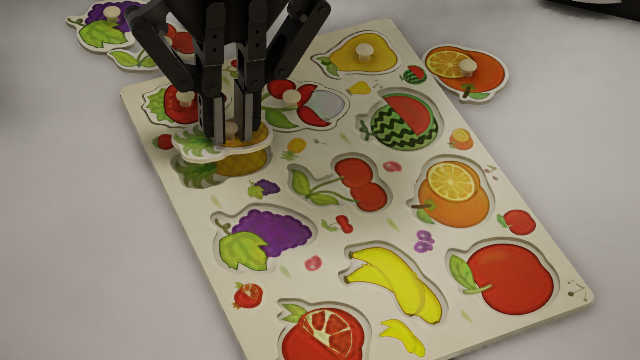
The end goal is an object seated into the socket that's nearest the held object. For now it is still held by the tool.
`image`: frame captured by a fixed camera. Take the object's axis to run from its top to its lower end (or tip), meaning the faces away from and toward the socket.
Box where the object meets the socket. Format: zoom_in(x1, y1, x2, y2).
zoom_in(90, 0, 320, 230)
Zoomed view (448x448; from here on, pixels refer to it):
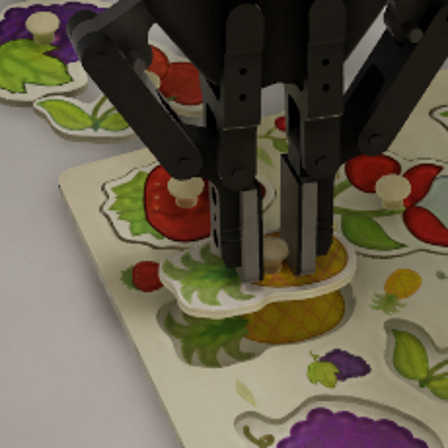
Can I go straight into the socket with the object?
Not yet. Swing the object's top 3° to the left and 8° nearer to the camera, pivoting on its lower end. Shift the object 1 mm to the left. Then slide it straight in.
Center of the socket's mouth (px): [260, 313]
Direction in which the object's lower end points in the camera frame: [-0.07, 0.77, 0.63]
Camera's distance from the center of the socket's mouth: 81.4 cm
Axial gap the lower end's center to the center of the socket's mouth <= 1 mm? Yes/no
No
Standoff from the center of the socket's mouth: 20 mm
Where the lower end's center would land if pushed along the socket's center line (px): [262, 313]
